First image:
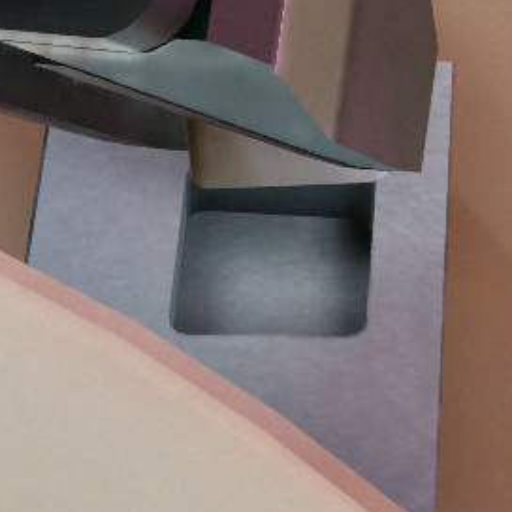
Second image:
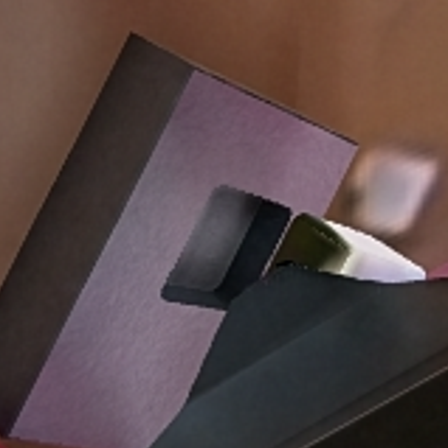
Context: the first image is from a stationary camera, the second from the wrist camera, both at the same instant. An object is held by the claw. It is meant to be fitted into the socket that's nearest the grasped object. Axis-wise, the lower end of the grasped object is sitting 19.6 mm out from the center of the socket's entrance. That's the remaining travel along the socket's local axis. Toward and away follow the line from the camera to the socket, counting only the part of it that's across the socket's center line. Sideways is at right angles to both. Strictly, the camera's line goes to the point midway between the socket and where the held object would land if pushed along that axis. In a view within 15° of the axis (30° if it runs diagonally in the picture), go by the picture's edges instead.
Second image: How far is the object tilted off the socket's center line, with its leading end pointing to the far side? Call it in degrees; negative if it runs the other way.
4
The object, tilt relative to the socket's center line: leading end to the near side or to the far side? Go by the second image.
Far side
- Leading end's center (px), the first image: (295, 103)
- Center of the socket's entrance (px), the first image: (273, 249)
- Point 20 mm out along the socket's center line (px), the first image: (279, 128)
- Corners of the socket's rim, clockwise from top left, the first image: (187, 155), (376, 169), (365, 348), (166, 331)
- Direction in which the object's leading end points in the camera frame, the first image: [0.12, 0.66, 0.74]
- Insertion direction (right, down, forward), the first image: [0.05, 0.65, 0.76]
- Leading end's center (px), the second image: (308, 283)
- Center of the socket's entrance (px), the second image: (228, 252)
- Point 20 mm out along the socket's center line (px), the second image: (294, 302)
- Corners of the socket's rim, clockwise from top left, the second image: (217, 179), (295, 209), (239, 320), (157, 298)
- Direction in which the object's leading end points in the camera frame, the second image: [-0.57, -0.27, 0.78]
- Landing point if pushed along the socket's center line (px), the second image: (243, 236)
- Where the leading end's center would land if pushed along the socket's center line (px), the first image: (289, 222)
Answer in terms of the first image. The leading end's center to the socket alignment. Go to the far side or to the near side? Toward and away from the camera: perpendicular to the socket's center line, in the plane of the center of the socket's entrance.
Near side
